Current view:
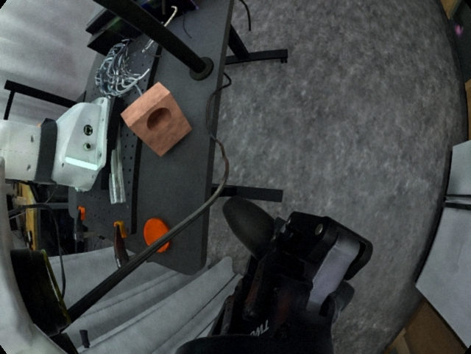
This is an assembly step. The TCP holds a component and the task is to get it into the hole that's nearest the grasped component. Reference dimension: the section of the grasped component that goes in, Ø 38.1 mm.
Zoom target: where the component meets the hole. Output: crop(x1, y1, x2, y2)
crop(40, 80, 270, 310)
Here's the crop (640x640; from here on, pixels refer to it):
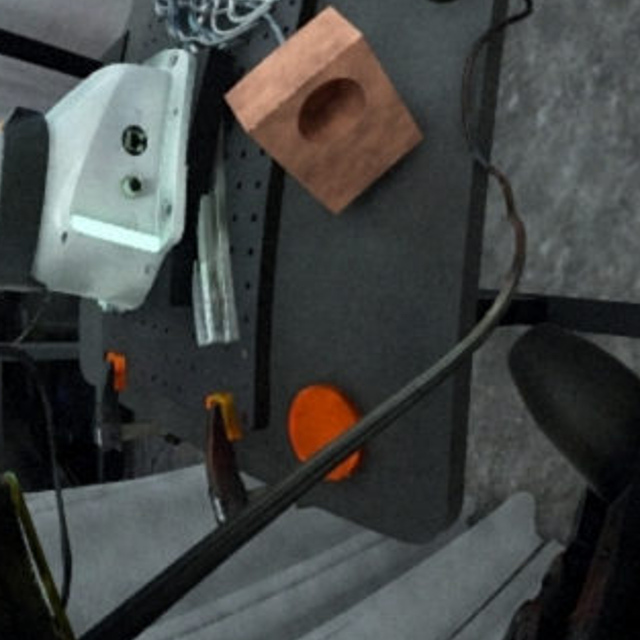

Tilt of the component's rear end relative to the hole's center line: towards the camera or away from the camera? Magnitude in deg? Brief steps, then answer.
If it were straight, the component would be seen about 76° from end-on
It's seen about 57° from end-on
Its rear end leans 76 - 57 = 19° towards the camera, so its leading end points away from the camera
So: towards, 19°

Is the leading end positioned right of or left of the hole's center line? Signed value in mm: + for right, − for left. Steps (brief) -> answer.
Leading end at [531, 347], hole at [332, 112]
Gap along the axis ≈ 163.3 mm
Pushed straight in, it lands at [328, 115]
Its miss has a component of 5.9 px left
Scale that way ≈ 1.91 px/mm
Offset = 5.9 / 1.91 = 3.1 mm
So: -3.1

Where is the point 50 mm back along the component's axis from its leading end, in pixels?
[617, 434]

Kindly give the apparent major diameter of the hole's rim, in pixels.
78 px

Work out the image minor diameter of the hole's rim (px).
55 px

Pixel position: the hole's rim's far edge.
[349, 132]

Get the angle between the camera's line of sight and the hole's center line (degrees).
44°

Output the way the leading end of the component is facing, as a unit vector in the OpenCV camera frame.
[-0.60, -0.53, 0.60]

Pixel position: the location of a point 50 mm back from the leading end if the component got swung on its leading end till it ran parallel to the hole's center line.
[620, 442]
